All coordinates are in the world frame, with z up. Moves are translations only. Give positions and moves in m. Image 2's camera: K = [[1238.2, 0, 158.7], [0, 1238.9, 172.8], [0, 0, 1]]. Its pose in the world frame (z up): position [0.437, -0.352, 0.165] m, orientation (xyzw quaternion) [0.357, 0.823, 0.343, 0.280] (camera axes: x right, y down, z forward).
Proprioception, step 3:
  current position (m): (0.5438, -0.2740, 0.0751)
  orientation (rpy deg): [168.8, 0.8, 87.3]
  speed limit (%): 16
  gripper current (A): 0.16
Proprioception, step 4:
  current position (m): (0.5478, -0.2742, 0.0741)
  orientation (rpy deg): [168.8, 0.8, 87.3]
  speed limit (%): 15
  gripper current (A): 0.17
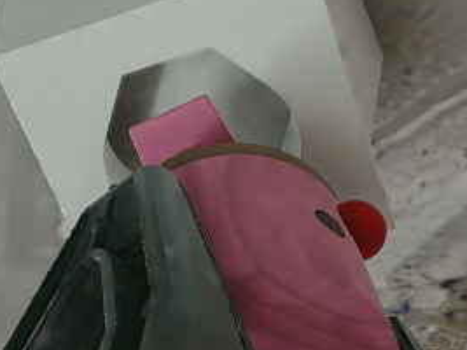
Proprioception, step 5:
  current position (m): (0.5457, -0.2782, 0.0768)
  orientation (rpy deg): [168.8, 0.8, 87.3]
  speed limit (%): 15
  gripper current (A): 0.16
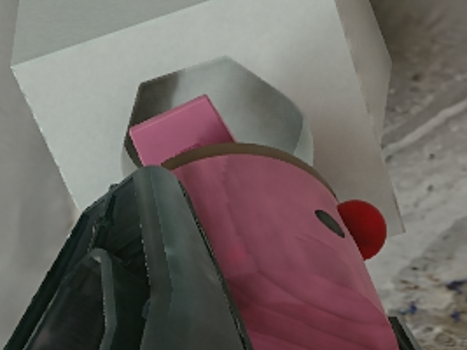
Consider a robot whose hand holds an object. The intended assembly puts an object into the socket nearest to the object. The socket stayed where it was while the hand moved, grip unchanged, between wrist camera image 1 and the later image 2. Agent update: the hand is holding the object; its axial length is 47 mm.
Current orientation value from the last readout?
[168.8, 0.8, 87.3]
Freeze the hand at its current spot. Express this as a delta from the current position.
(0.0000, 0.0000, 0.0000)
